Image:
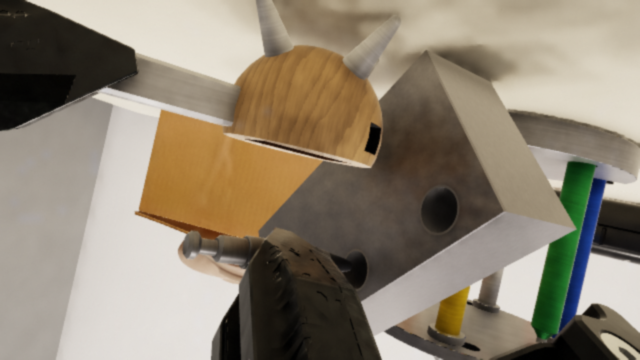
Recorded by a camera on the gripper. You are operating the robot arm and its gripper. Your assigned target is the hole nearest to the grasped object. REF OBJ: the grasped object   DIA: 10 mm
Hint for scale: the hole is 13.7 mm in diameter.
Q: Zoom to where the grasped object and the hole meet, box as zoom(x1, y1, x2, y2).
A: zoom(310, 220, 410, 320)
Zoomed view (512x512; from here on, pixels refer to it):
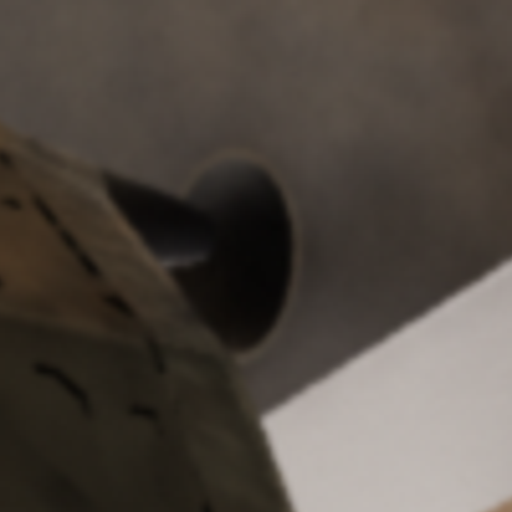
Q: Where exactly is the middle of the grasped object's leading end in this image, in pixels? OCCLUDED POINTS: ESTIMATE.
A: (200, 234)
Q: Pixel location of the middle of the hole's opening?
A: (230, 256)
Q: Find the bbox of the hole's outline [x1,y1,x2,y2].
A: [170, 158, 293, 356]
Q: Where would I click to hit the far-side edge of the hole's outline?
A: (171, 250)
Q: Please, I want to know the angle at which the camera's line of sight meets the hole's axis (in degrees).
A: 51.4 deg
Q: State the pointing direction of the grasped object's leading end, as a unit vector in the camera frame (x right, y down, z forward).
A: [0.84, 0.21, 0.50]
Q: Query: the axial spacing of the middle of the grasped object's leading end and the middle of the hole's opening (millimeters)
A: 5.4 mm
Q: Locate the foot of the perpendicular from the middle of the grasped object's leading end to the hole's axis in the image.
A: (169, 250)
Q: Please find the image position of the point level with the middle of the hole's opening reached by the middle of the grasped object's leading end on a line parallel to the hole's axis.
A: (261, 240)
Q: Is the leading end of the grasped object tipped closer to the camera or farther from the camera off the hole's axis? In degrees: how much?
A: Closer, 2.0 deg
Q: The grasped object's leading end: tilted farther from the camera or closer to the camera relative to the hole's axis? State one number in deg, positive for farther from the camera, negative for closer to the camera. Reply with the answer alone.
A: -2.0
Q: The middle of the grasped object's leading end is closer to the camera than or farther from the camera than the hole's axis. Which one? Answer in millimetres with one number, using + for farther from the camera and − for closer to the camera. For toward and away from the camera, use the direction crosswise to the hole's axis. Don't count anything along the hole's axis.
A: -3.3
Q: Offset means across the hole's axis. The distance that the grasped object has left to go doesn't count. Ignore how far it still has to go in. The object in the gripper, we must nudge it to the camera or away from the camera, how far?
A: Away from the camera, 3.3 mm.
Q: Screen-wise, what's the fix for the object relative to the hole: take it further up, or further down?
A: Take it further down on the screen.
